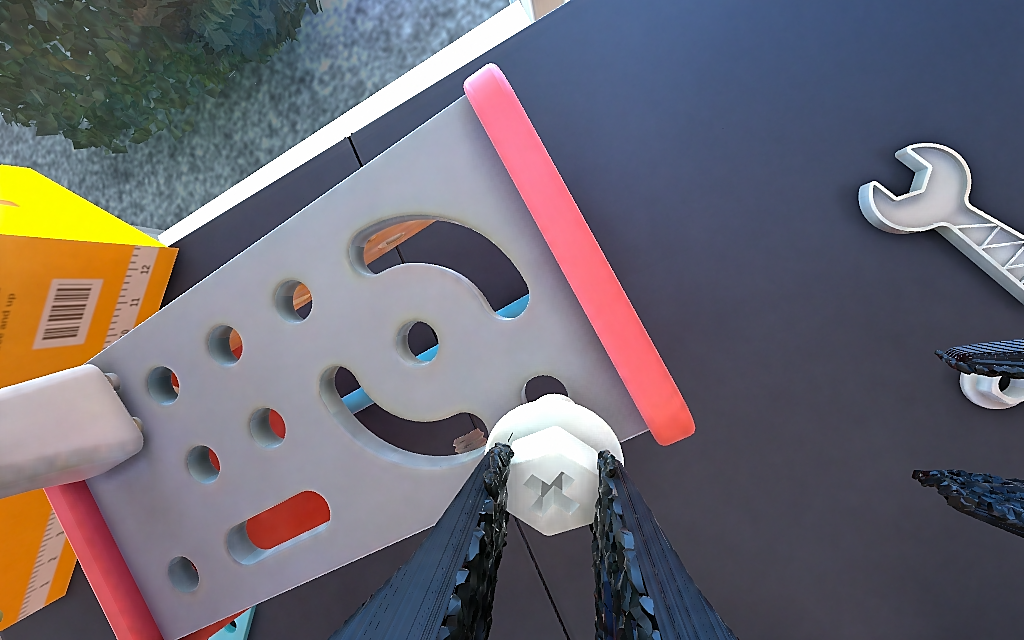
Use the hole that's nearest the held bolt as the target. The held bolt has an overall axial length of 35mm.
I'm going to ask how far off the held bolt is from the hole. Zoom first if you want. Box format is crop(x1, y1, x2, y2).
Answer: crop(470, 370, 660, 560)
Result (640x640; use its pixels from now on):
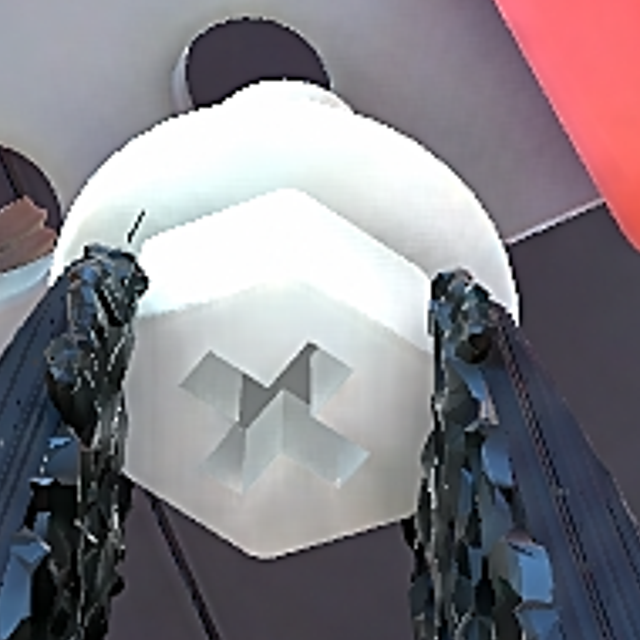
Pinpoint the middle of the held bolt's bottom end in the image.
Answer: (288, 141)
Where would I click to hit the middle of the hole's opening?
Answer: (250, 98)
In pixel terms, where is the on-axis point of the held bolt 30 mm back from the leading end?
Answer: (282, 362)
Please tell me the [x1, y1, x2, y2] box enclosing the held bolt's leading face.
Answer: [214, 73, 363, 206]
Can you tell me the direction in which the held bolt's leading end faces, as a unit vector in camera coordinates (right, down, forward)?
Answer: [0.13, -0.28, 0.95]
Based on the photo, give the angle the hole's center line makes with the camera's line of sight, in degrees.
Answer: 16°
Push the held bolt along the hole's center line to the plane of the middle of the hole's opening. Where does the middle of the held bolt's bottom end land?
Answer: (292, 126)
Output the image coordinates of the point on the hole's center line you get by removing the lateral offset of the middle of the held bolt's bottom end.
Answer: (244, 111)
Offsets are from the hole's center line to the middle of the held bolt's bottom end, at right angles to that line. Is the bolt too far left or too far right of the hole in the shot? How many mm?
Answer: Right, 4.6 mm
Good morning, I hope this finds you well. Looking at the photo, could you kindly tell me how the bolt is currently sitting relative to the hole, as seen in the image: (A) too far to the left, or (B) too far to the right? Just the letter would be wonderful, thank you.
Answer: B
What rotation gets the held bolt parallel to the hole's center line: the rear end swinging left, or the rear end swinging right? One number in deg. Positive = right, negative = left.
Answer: -7
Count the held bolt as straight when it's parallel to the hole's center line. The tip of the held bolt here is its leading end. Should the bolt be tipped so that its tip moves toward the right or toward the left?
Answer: Its tip should move toward the right.
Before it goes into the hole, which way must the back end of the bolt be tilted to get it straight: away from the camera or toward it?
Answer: The back end must be tilted 11° toward the camera.
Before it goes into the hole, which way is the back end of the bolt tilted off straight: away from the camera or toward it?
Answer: The back end is tilted 11° away from the camera.
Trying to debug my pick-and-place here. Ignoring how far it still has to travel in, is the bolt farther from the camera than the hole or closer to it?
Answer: Farther
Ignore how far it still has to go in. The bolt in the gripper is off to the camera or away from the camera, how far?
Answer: Away from the camera, 1.2 mm.
